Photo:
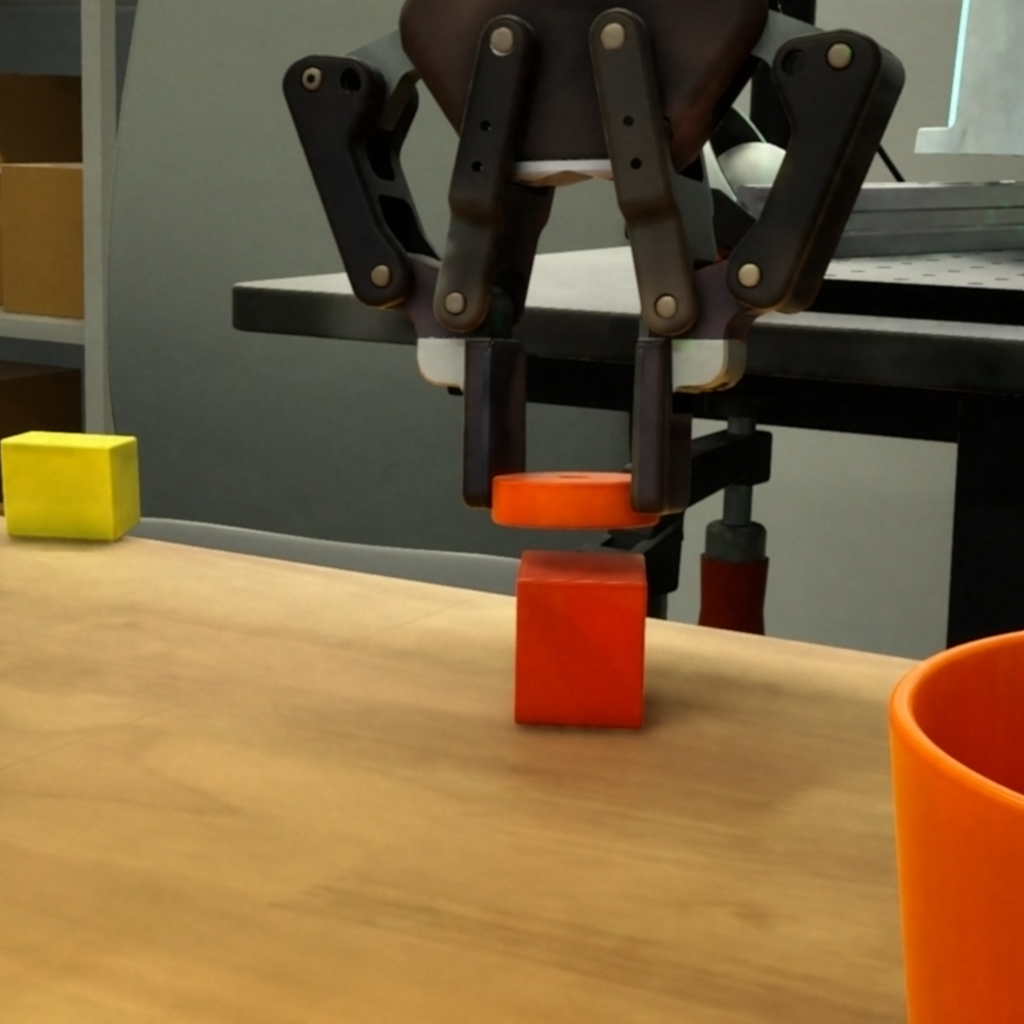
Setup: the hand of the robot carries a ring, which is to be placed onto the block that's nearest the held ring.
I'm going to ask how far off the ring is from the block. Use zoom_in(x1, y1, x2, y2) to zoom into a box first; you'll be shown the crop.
zoom_in(430, 390, 730, 690)
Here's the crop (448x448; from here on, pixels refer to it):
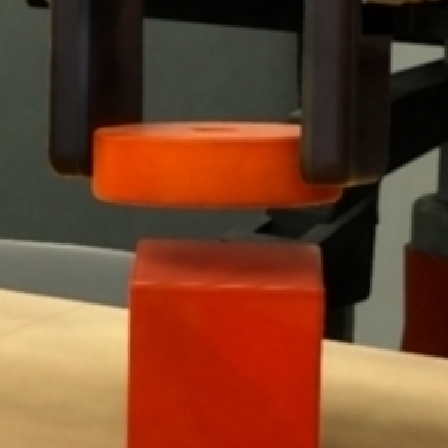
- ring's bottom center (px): (217, 197)
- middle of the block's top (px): (228, 261)
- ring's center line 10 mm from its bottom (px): (218, 130)
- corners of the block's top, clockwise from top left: (137, 235), (320, 242), (325, 289), (128, 282)
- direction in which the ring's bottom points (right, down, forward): [-0.01, 1.00, 0.08]
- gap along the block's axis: 9.3 mm
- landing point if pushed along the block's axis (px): (215, 258)
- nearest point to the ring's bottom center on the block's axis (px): (230, 200)
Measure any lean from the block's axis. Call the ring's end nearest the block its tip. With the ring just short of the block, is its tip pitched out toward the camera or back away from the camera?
Out toward the camera
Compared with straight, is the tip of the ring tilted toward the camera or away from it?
The tip is tilted 6.4° toward the camera.
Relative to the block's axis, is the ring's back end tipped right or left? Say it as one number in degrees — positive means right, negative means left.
-1.5
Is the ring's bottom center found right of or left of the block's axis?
left
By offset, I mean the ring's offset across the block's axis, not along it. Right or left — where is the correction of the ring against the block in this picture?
Right
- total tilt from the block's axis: 6.6 degrees
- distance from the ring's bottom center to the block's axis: 2.4 mm
